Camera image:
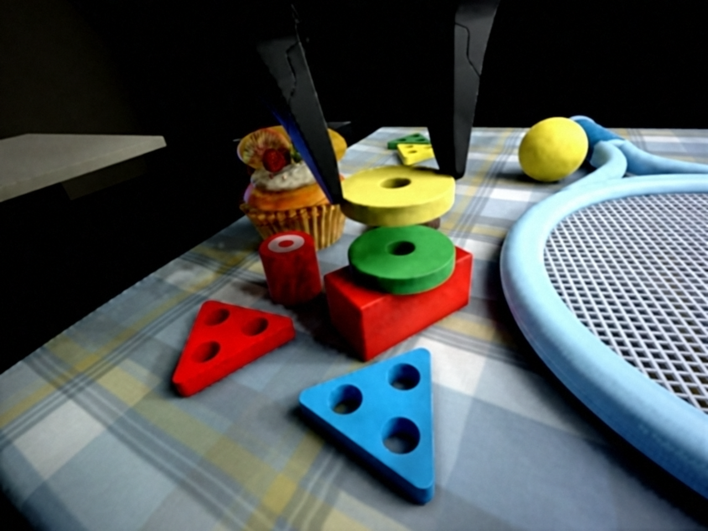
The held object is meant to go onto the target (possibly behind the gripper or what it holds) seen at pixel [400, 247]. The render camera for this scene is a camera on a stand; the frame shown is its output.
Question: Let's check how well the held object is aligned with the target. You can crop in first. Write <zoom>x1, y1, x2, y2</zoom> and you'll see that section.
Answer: <zoom>310, 140, 520, 350</zoom>
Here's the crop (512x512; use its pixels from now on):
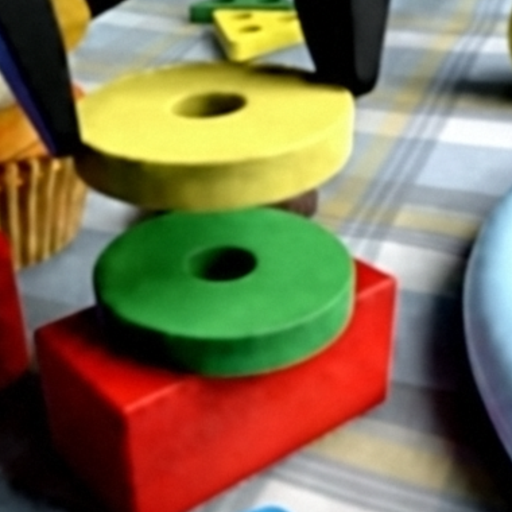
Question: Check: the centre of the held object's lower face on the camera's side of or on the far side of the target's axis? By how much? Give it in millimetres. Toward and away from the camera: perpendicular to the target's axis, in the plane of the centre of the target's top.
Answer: 2.9 mm to the far side
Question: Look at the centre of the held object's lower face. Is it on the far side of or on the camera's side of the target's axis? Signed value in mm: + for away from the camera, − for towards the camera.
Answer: +2.9
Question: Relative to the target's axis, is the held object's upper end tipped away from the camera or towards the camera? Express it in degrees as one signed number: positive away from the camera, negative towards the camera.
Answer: 0
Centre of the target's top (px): [220, 262]
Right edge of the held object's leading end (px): [349, 142]
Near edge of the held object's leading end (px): [210, 213]
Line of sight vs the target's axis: 60°
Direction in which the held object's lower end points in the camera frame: [0.10, 0.84, 0.54]
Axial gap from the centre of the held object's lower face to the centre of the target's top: 19.0 mm
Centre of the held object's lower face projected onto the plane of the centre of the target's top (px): [212, 253]
